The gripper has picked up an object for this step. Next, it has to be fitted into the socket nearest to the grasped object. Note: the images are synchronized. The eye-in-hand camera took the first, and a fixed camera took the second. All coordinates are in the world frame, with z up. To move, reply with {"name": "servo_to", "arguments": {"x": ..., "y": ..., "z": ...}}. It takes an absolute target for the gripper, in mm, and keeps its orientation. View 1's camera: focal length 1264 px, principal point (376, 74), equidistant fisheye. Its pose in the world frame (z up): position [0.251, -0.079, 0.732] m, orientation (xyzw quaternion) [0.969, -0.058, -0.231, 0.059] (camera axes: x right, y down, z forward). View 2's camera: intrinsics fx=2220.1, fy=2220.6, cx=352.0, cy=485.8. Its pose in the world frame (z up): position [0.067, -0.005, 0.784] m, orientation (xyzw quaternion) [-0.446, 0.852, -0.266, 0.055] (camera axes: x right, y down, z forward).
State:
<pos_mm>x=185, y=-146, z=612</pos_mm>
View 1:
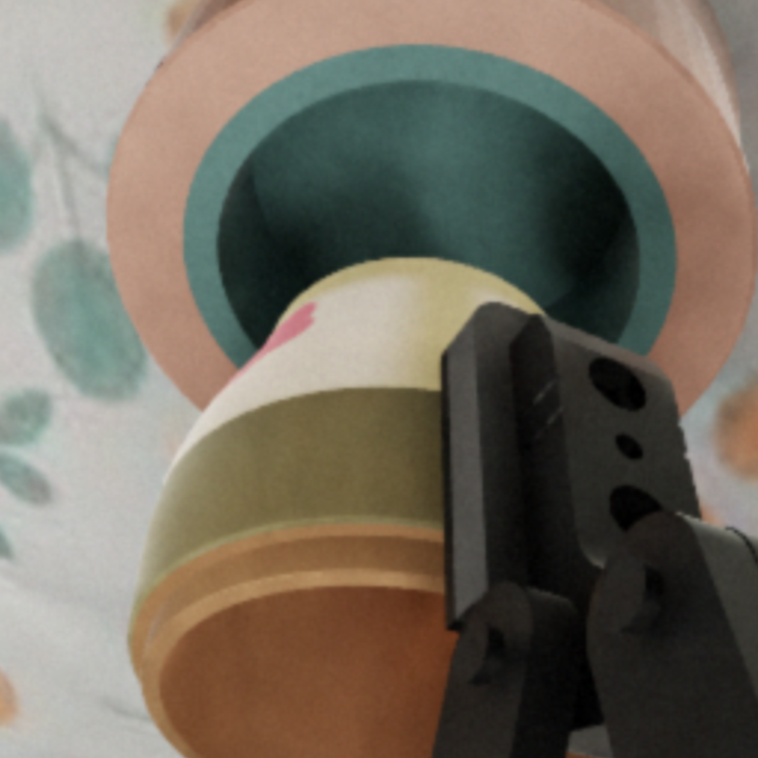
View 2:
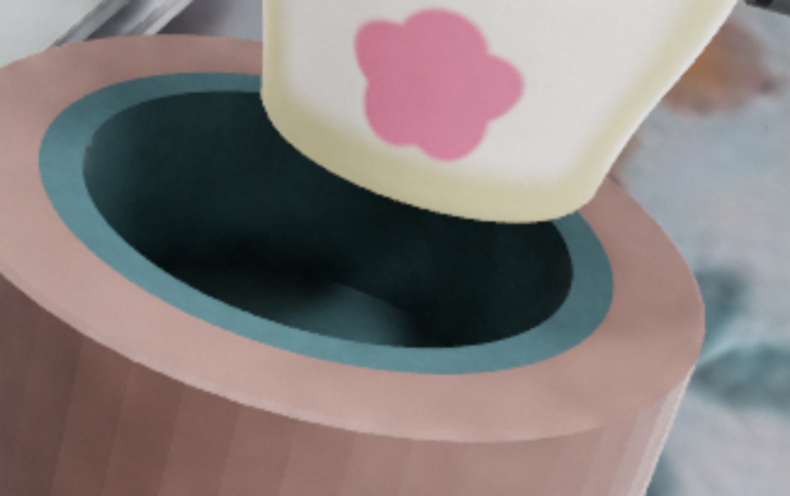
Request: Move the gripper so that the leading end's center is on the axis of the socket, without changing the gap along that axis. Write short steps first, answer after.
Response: Now at x=185, y=-146, z=612
Move by x=3, y=10, z=3
x: 185 + 3 = 188
y: -146 + 10 = -136
z: 612 + 3 = 615
So: {"name": "servo_to", "arguments": {"x": 188, "y": -136, "z": 615}}
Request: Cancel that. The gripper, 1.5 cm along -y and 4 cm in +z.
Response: {"name": "servo_to", "arguments": {"x": 185, "y": -161, "z": 652}}
